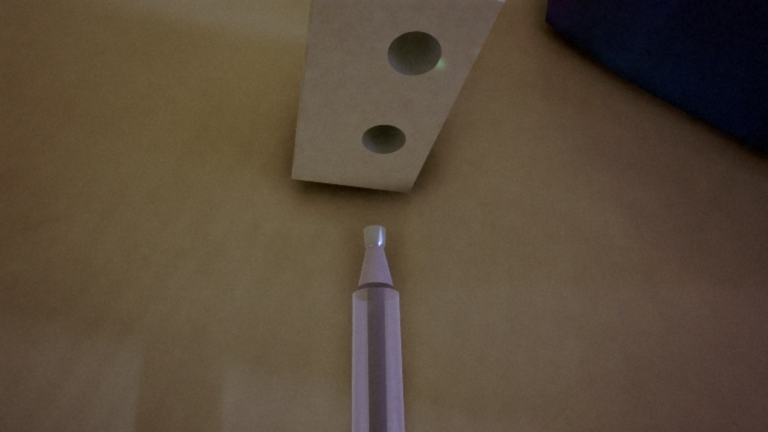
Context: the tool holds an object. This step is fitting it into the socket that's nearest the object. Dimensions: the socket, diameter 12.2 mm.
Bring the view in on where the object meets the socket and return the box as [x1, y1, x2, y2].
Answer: [210, 20, 590, 400]
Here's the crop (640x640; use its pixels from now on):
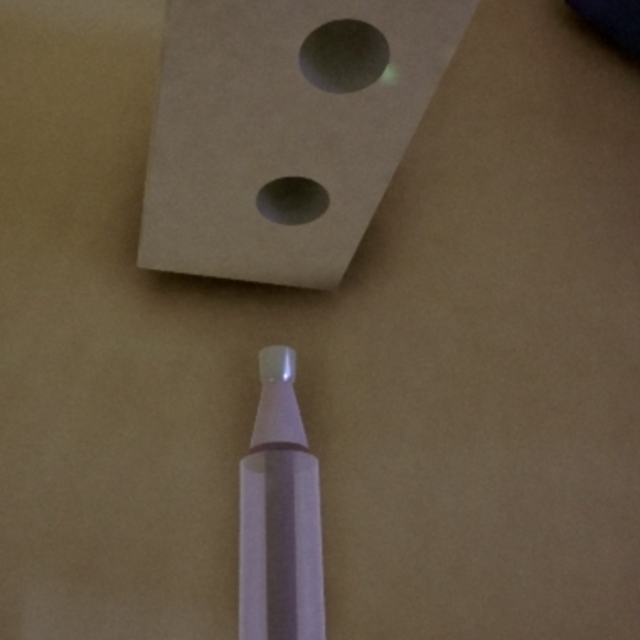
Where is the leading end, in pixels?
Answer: (277, 353)
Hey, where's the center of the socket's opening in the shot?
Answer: (292, 201)
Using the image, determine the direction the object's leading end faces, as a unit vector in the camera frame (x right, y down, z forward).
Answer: [-0.03, -0.88, 0.47]
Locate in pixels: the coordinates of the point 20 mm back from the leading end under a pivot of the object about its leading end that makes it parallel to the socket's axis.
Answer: (278, 489)
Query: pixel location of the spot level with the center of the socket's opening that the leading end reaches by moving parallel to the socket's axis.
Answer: (275, 190)
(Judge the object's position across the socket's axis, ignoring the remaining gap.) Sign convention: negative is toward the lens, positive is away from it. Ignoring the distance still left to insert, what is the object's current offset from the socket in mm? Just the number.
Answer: -2.8
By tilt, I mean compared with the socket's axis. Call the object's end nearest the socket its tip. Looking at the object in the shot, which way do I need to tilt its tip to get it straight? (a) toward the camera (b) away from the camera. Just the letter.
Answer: b
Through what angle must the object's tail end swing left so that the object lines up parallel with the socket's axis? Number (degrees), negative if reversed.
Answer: 0
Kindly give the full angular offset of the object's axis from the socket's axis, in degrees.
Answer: 3
